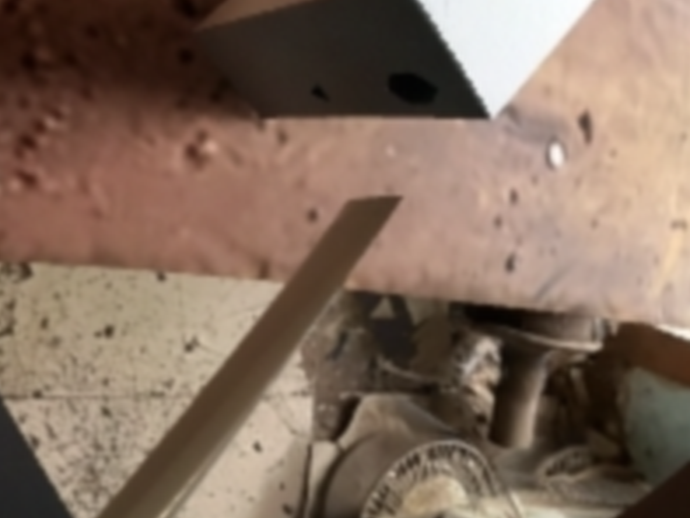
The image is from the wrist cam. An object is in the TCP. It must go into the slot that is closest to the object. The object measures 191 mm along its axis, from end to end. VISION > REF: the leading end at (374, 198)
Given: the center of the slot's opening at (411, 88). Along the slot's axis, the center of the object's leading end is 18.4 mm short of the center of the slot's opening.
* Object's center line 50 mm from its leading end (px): (193, 444)
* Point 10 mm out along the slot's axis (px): (375, 126)
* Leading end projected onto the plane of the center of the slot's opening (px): (440, 126)
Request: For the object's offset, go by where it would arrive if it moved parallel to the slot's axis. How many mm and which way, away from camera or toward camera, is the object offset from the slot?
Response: 2.2 mm away from the camera.
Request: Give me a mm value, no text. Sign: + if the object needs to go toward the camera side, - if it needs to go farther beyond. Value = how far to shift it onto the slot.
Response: 2.2
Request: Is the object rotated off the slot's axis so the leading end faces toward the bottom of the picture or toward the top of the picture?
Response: Up
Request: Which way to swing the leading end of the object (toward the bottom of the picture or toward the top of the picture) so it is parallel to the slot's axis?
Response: Down
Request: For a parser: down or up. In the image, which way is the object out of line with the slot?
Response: down
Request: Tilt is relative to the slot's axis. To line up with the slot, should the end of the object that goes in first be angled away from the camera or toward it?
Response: toward
